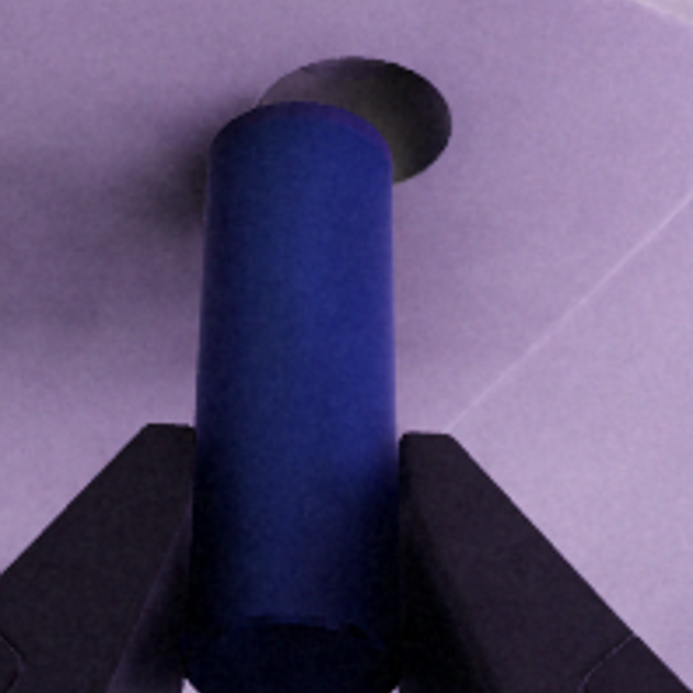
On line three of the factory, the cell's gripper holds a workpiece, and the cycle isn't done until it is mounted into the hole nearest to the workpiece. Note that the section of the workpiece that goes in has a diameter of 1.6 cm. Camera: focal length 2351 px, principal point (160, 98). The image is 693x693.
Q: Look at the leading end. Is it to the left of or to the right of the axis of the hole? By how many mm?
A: 4.4 mm left
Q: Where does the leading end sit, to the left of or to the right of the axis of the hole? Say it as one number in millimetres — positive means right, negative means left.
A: -4.4
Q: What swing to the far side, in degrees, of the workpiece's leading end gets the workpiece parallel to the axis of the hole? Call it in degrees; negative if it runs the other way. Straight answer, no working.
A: +1
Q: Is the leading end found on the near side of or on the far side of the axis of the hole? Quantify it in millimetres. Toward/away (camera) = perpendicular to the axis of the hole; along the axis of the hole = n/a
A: 2.9 mm to the far side
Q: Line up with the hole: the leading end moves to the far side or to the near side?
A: Near side
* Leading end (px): (299, 159)
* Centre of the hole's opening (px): (351, 127)
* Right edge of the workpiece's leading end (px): (392, 159)
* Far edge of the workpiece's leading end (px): (300, 217)
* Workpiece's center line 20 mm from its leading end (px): (295, 346)
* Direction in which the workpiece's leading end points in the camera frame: [0.06, -0.74, 0.67]
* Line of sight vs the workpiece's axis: 49 deg
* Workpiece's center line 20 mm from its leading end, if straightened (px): (297, 343)
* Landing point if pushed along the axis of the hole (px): (299, 150)
